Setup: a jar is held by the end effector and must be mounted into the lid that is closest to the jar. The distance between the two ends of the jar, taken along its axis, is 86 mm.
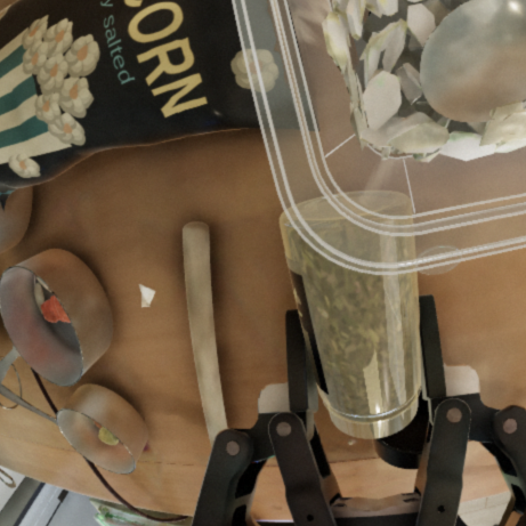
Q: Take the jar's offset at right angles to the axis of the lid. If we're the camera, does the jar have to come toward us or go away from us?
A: away from us
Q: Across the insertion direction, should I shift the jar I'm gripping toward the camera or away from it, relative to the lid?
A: I should shift it away from the camera.
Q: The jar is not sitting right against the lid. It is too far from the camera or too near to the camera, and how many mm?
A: Too near to the camera, by 6.1 mm.
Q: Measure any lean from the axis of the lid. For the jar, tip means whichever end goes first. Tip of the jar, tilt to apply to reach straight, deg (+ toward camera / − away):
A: 4°
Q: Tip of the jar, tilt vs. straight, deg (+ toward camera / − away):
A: -4°
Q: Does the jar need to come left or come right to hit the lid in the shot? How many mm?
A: Right, 19.0 mm
